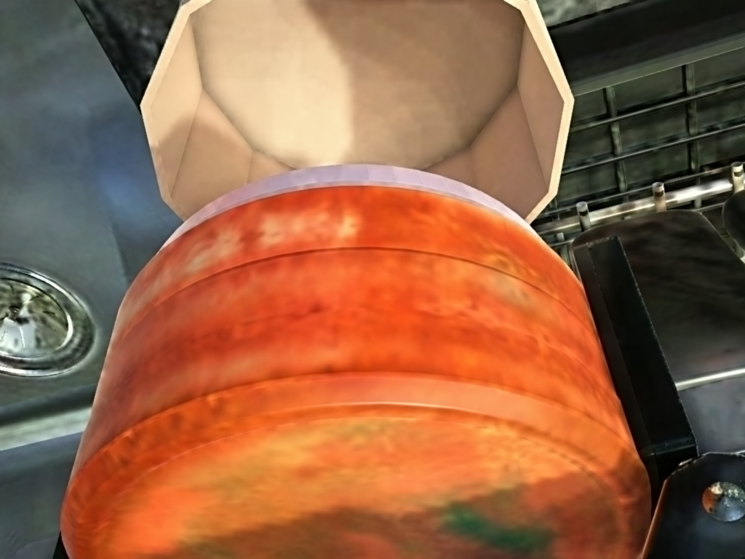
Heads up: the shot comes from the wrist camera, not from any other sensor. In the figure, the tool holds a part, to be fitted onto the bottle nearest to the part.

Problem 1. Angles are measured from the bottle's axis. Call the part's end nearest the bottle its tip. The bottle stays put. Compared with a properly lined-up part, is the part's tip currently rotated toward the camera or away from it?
The tip is rotated 2.9° toward the camera.
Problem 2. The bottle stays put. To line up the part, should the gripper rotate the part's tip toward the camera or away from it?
Rotate the tip 2.9° away from the camera.
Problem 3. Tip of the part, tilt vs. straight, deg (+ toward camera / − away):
2.9°
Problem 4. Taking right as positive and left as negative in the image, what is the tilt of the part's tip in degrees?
-1.6°
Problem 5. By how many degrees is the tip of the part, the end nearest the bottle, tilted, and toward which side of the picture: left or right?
1.6° to the left
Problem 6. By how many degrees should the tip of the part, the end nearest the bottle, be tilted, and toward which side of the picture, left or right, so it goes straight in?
1.6° to the right
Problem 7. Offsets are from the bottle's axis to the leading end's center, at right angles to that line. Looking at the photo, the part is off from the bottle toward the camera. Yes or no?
No
